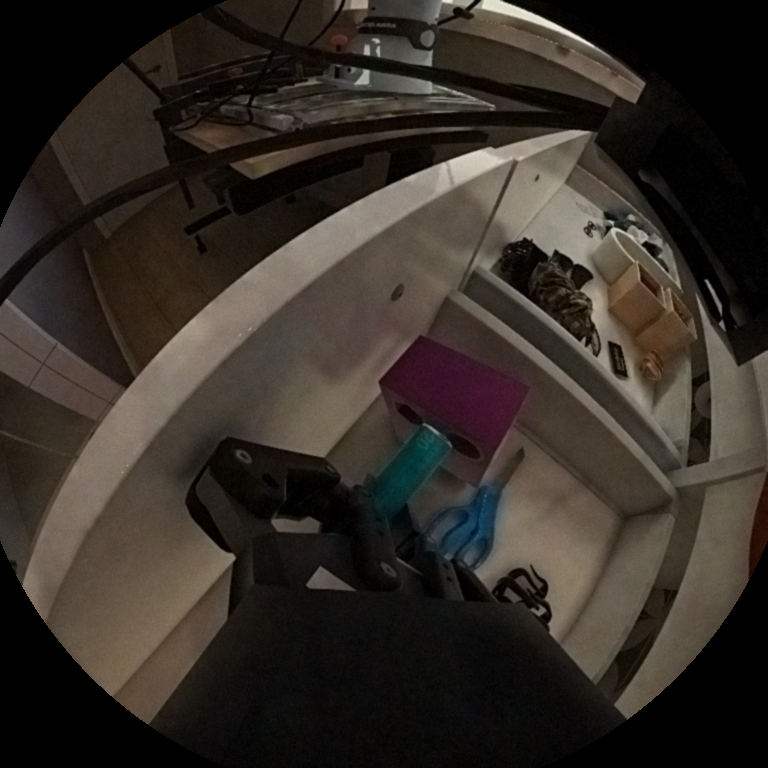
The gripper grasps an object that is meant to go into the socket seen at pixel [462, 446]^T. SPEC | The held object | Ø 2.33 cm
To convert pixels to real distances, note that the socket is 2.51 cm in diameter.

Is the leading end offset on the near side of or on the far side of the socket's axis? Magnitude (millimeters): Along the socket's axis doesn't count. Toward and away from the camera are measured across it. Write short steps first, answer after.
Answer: Leading end at (438, 433), socket at (462, 446)
Gap along the axis ≈ 3.3 mm
Pushed straight in, it lands at (441, 429)
Its miss has a component of 1.7 px to the near side
Scale that way ≈ 0.59 px/mm
Offset = 1.7 / 0.59 = 2.9 mm
So: 2.9 mm to the near side

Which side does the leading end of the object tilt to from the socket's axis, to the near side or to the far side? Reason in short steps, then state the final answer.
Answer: If it were straight, the object would be seen about 71° from end-on
It's seen about 84° from end-on
Its tail end leans 84 - 71 = 13° to the far side, so its leading end points to the near side
So: near side

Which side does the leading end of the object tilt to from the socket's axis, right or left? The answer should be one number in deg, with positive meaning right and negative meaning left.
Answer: +3

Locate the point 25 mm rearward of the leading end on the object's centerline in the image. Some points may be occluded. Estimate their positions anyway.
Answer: (411, 466)

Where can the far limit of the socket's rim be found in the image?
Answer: (457, 451)

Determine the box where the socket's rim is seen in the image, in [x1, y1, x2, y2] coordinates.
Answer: [445, 432, 480, 458]

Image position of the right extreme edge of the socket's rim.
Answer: (479, 458)

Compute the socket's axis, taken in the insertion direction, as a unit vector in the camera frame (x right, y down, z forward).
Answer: [0.62, -0.70, 0.35]

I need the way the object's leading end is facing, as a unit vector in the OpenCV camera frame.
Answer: [0.64, -0.76, 0.12]

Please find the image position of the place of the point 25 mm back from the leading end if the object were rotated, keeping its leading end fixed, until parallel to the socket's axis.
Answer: (413, 467)
